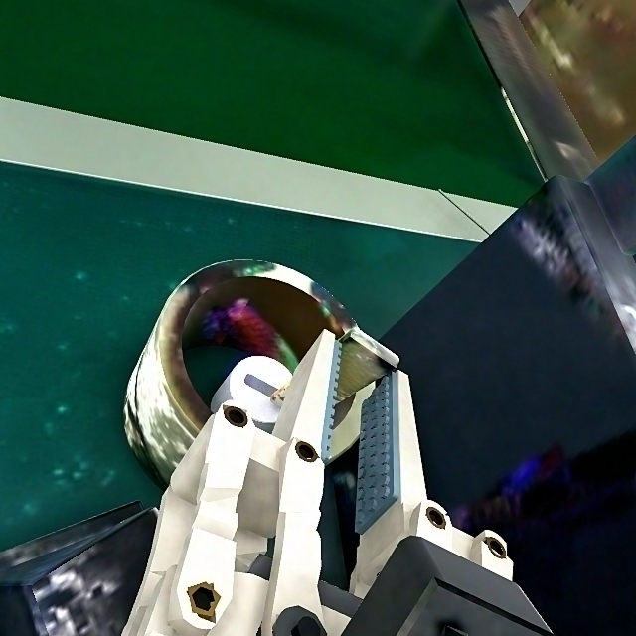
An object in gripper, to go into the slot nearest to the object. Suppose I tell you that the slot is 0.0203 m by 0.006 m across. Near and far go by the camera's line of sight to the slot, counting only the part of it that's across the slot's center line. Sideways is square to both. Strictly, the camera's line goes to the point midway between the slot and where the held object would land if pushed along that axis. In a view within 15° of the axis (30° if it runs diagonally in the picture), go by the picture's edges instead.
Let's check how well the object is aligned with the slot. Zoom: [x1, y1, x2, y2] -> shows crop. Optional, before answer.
[200, 260, 420, 480]
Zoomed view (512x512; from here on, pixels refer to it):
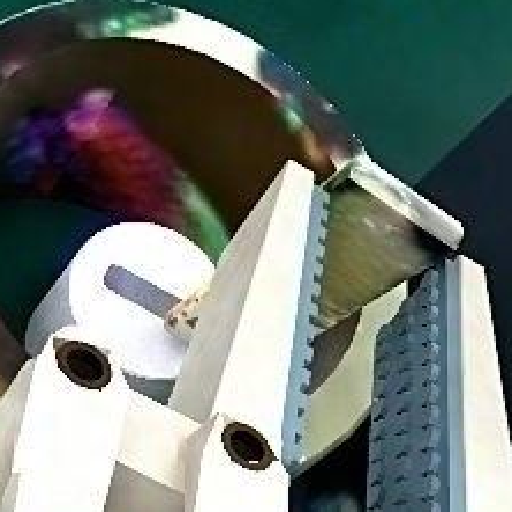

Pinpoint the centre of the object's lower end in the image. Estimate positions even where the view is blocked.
(206, 346)

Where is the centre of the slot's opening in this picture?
(151, 297)

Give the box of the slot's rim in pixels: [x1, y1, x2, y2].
[103, 264, 199, 331]

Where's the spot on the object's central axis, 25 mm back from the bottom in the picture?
(256, 310)

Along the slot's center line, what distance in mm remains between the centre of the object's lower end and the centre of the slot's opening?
2.9 mm

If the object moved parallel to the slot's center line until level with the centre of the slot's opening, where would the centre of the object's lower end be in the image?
(200, 352)

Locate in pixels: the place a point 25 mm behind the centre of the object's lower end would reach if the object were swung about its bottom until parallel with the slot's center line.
(263, 289)

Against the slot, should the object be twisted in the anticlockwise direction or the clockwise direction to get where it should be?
anticlockwise

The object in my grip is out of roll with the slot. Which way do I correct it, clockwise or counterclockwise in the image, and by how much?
Counterclockwise, by 5°.

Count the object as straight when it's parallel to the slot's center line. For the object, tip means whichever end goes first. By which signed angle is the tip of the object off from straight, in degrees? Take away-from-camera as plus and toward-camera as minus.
+9°

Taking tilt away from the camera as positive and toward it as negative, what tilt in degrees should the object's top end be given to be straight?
+9°

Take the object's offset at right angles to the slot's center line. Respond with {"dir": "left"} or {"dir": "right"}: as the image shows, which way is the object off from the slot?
{"dir": "right"}

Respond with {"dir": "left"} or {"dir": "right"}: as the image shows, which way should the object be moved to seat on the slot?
{"dir": "left"}

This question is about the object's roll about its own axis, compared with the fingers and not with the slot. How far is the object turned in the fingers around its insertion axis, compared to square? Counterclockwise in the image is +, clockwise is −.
-7°

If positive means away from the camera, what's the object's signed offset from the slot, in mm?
-1.2 mm
